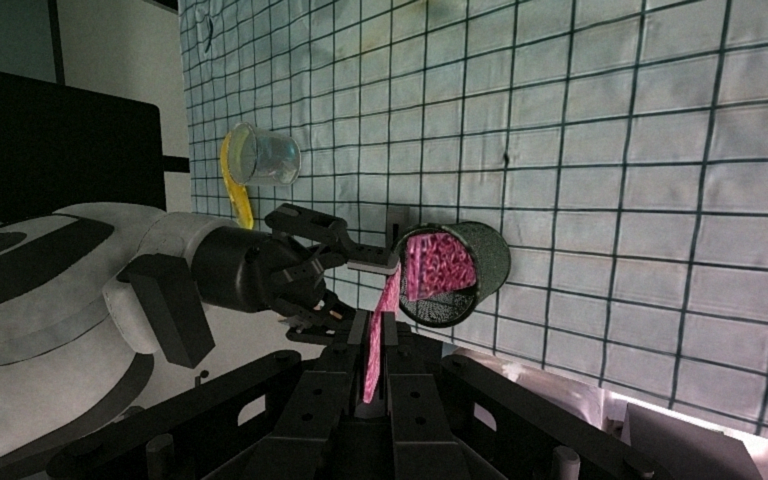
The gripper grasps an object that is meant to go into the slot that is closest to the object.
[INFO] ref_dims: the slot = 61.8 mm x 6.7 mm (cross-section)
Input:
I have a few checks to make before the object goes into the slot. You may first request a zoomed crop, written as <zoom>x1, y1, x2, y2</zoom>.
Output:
<zoom>310, 160, 510, 360</zoom>
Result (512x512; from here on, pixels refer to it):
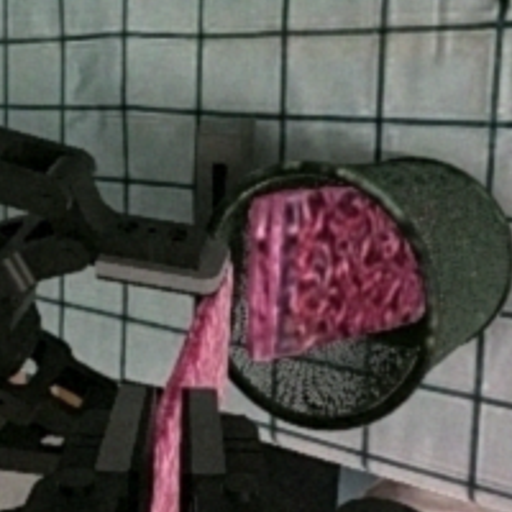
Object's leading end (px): (222,330)
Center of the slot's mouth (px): (217,233)
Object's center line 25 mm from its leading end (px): (205,378)
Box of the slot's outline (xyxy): [208, 162, 227, 301]
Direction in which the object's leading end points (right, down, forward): [0.25, -0.47, 0.84]
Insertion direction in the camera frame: [0.05, -0.25, 0.97]
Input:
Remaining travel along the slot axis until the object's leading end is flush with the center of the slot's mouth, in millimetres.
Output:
Hard to tell at this size: about 57 to 93 mm. A closer look would settle it.
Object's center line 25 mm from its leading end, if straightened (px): (222,362)
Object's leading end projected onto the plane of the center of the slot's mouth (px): (224,260)
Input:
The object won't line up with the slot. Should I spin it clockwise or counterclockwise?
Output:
Spin it 3° counterclockwise.
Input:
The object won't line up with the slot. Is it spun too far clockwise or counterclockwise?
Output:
It's spun 3° too far clockwise.
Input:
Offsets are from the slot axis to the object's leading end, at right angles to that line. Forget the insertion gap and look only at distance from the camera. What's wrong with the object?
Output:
Too far from the camera.
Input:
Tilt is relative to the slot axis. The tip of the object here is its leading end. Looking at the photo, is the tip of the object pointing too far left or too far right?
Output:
It's pointing too far right.
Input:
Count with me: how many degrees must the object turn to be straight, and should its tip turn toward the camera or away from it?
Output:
15 degrees, away from the camera.
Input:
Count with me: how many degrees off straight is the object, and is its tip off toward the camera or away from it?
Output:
15 degrees, toward the camera.
